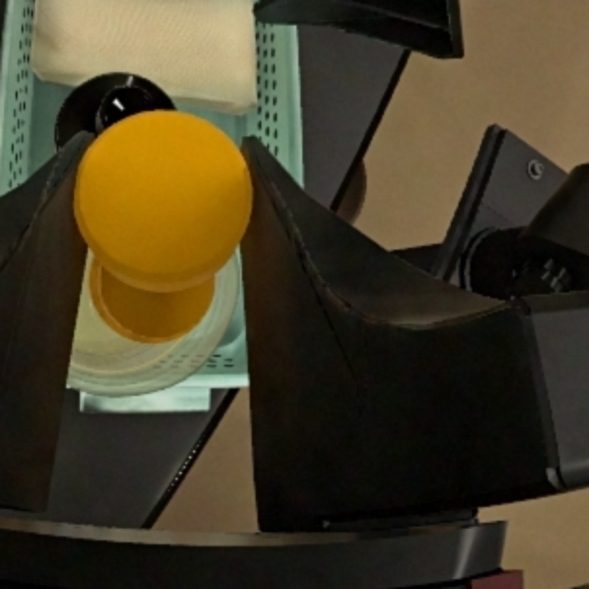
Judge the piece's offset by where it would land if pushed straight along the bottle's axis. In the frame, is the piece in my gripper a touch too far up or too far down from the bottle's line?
up
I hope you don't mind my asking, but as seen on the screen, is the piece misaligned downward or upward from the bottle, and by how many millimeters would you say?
Upward, 14 mm
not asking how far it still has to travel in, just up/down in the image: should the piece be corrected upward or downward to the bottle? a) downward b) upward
a
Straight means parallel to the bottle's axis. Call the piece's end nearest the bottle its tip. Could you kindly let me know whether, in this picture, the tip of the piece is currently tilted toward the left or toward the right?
The tip is tilted toward the right.
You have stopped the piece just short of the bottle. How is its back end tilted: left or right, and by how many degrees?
Left, 9.9°
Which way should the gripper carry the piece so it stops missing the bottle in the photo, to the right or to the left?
It should carry it to the right.
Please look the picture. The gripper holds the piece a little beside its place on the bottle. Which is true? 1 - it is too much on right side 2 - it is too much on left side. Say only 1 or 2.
2
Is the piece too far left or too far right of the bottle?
left
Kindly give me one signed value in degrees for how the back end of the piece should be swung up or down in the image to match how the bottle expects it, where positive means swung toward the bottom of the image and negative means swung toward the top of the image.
+7.9°
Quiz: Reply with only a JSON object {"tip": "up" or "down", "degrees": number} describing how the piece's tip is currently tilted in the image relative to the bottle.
{"tip": "down", "degrees": 7.9}
